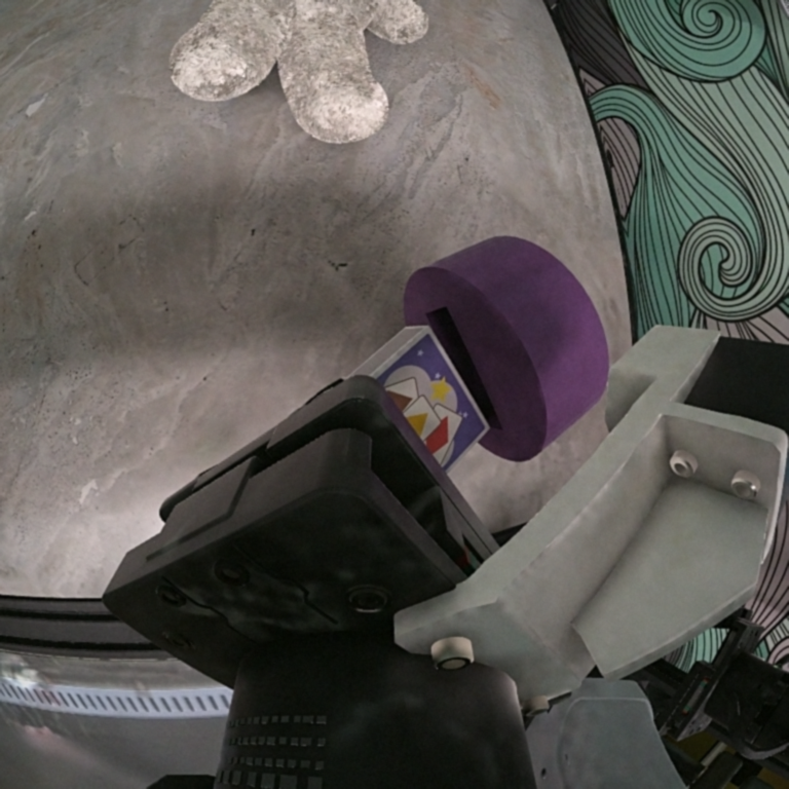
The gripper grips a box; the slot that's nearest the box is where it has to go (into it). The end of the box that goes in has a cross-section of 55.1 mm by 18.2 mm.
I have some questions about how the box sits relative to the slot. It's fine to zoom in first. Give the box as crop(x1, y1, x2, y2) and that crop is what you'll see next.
crop(350, 260, 550, 460)
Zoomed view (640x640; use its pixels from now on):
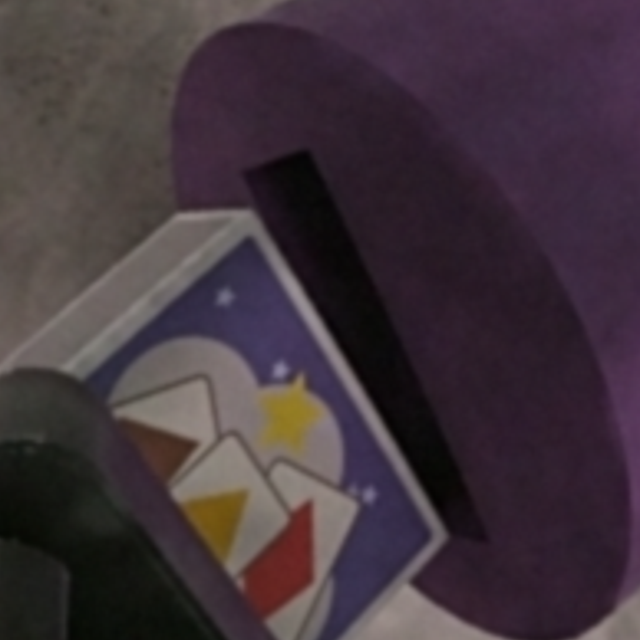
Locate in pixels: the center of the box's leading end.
[321, 375]
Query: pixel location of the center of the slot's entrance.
[366, 353]
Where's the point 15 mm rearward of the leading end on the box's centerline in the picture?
[245, 449]
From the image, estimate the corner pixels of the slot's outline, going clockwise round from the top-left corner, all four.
[240, 171], [308, 147], [492, 544], [411, 525]
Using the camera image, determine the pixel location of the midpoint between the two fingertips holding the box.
[90, 580]
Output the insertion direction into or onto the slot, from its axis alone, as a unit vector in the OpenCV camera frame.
[0.83, -0.49, 0.26]
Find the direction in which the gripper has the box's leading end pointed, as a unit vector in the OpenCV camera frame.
[0.71, -0.65, 0.29]
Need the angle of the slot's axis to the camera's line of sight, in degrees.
64.5
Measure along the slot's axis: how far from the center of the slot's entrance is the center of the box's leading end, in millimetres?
7.3 mm
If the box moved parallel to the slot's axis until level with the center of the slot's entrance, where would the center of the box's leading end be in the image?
[363, 350]
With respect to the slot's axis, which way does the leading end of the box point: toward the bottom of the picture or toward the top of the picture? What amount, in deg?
11.3° up
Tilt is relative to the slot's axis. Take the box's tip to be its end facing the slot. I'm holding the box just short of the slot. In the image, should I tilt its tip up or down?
Down
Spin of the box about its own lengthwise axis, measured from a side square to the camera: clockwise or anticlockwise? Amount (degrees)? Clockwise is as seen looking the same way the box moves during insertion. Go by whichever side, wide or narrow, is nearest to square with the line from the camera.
28.0° clockwise
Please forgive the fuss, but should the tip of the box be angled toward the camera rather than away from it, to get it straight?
Yes
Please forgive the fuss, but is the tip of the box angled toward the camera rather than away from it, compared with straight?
No
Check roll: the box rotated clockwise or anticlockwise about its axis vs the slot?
Clockwise
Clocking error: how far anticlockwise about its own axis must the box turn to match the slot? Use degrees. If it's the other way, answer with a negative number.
+8.6
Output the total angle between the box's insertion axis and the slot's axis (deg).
11.4
